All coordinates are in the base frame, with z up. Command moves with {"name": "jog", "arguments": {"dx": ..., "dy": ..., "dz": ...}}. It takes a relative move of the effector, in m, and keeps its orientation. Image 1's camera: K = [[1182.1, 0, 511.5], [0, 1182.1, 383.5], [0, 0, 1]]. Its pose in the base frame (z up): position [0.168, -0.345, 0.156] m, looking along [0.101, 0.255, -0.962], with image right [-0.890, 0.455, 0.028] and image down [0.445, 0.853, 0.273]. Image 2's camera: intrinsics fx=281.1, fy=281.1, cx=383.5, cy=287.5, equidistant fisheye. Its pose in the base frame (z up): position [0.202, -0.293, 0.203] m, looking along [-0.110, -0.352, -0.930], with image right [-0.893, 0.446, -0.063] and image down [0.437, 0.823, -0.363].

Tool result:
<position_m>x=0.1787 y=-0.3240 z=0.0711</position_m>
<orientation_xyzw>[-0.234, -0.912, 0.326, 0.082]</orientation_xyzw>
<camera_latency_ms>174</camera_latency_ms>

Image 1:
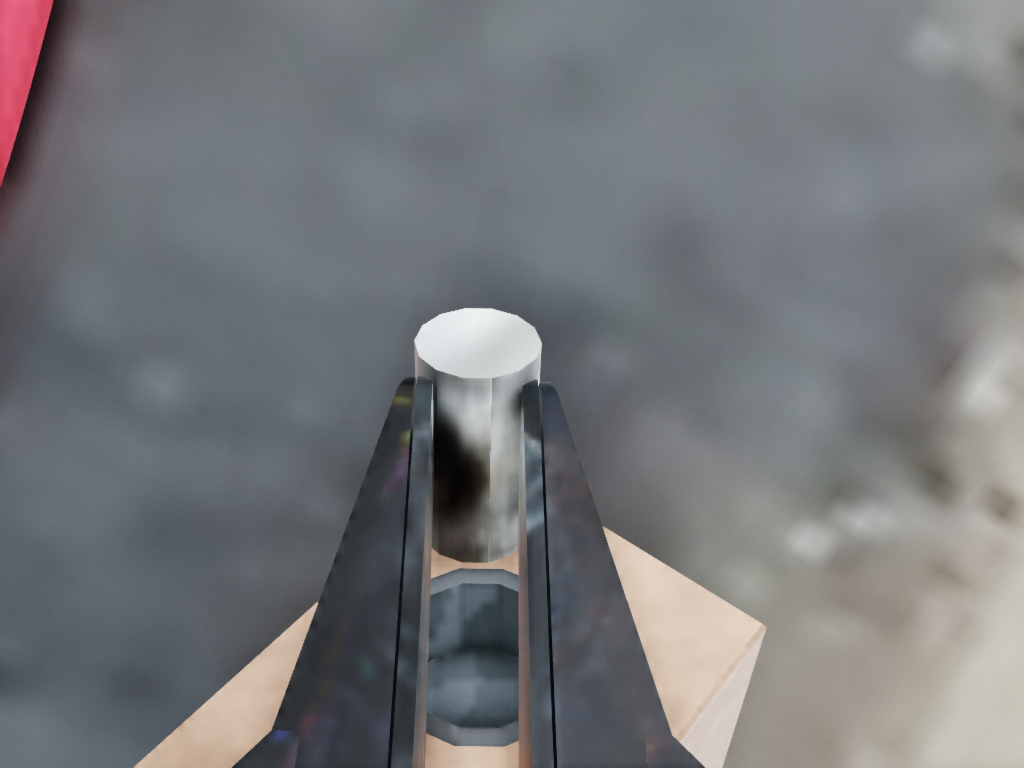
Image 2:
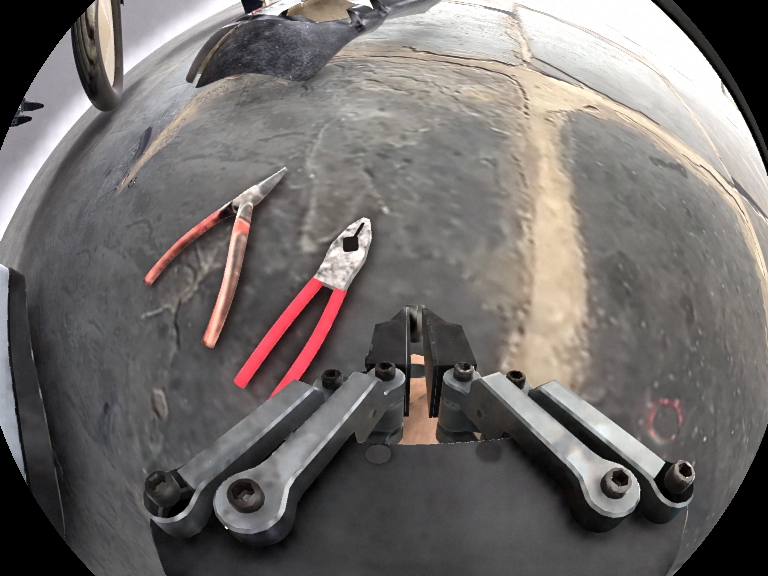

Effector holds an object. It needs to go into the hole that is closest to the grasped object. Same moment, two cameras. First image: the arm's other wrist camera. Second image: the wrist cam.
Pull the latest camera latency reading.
174 ms
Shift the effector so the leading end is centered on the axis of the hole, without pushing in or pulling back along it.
{"name": "jog", "arguments": {"dx": 0.0001, "dy": 0.0013, "dz": 0.0023}}
